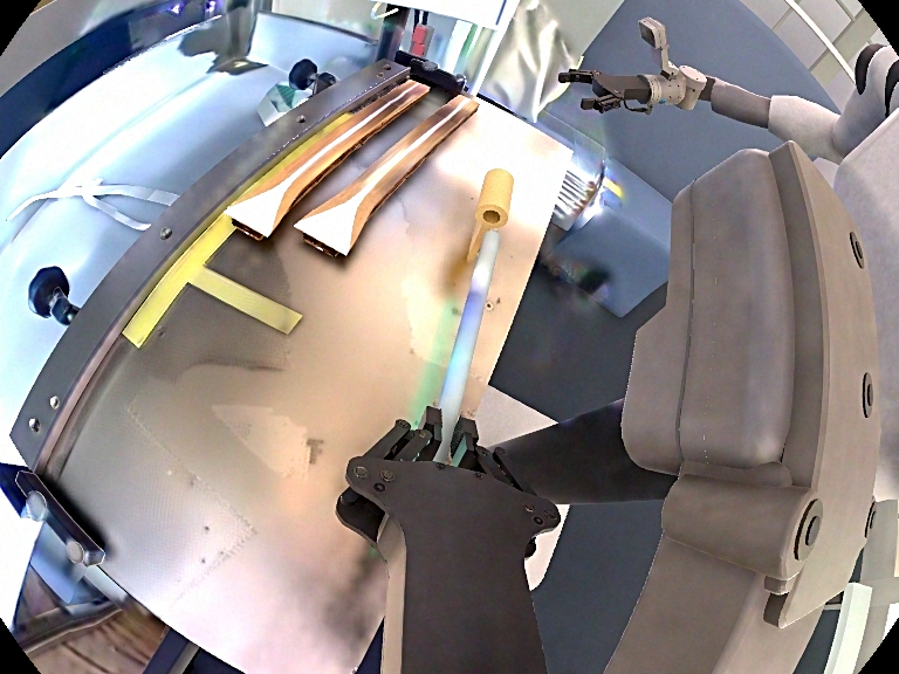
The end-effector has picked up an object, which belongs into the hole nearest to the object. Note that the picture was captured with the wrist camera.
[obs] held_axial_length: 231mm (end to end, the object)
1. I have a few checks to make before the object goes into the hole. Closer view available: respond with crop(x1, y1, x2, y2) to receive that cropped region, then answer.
crop(410, 150, 530, 270)
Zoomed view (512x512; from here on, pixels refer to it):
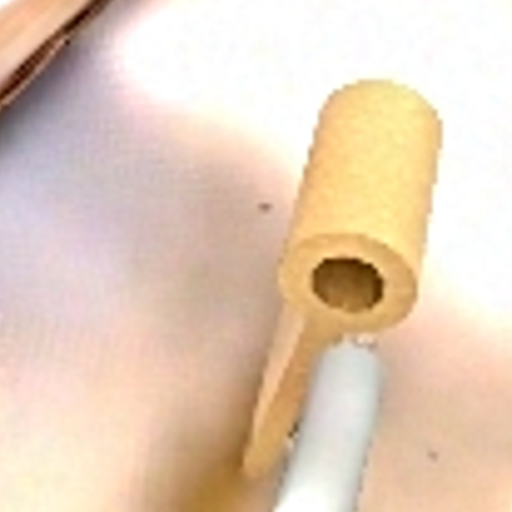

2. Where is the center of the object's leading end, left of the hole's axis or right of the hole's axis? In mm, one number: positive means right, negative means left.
3.5

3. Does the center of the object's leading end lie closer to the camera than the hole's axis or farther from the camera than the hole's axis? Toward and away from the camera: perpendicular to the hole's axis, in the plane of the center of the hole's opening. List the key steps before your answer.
Leading end at [350, 370], hole at [347, 284]
Gap along the axis ≈ 11.9 mm
Pushed straight in, it lands at [359, 324]
Its miss has a component of 36.8 px farther from the camera
Scale that way ≈ 4.03 px/mm
Offset = 36.8 / 4.03 = 9.1 mm
Answer: Farther

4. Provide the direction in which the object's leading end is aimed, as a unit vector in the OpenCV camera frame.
[0.24, -0.86, 0.45]

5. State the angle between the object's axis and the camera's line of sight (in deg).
46
